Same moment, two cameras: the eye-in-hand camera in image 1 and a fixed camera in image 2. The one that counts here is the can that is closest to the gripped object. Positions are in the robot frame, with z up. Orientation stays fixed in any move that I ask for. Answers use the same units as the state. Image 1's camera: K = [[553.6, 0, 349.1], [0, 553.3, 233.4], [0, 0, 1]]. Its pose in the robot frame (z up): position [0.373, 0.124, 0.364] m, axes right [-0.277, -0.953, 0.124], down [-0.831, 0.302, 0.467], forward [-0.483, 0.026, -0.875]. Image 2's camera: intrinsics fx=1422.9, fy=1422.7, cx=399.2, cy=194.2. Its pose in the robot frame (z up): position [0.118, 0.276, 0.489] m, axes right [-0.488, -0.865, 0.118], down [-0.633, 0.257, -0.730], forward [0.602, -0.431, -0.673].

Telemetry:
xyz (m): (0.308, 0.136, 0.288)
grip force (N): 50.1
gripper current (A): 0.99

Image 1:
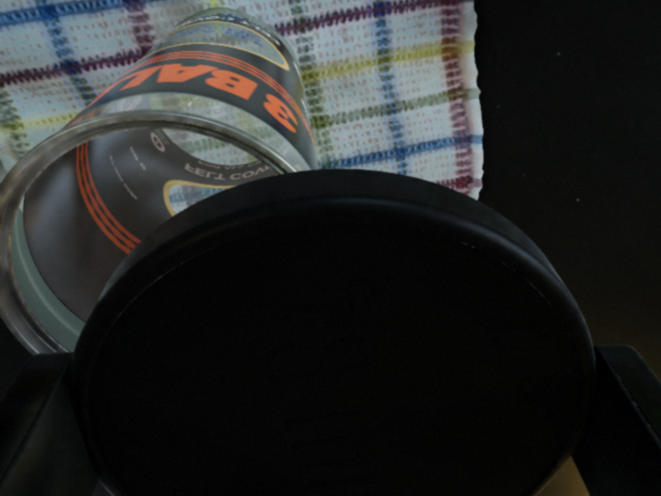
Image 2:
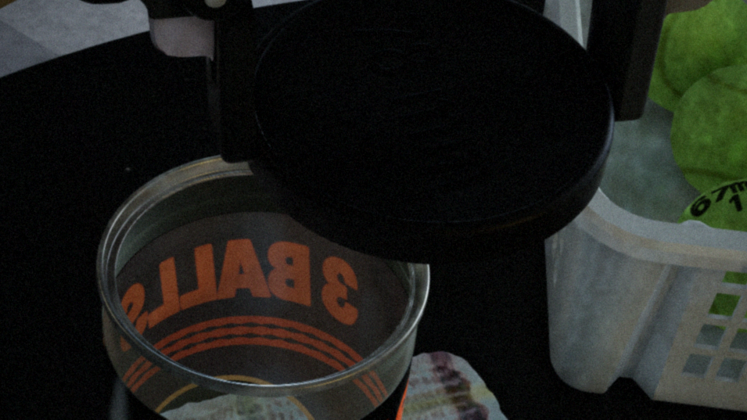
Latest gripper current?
0.99 A
